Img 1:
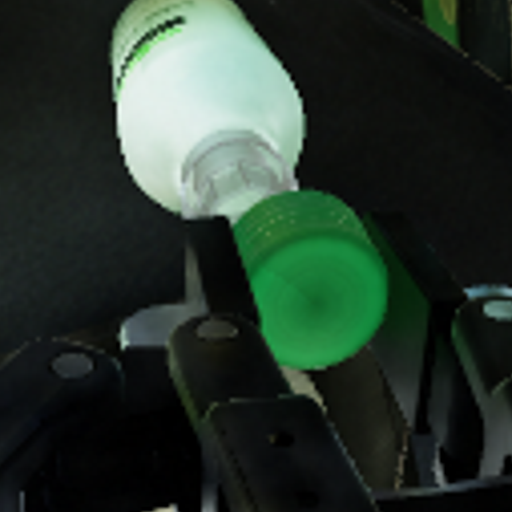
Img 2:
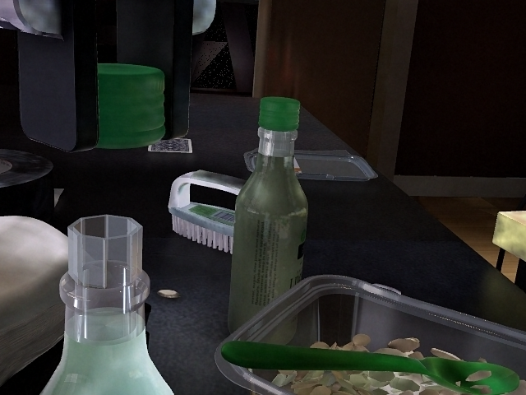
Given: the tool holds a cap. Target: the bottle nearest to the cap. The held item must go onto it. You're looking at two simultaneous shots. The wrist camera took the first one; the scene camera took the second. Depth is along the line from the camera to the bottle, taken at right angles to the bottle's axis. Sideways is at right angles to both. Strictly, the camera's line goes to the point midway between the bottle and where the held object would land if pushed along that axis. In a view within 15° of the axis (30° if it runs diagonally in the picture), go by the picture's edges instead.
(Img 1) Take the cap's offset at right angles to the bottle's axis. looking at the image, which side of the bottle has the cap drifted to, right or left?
right
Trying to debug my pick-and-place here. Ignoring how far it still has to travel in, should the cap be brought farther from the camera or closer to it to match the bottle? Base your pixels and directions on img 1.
Farther
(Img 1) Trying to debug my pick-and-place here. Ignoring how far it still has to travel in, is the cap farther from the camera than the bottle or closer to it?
Closer
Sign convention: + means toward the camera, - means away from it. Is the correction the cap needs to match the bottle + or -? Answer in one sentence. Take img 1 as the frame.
The correction is -.
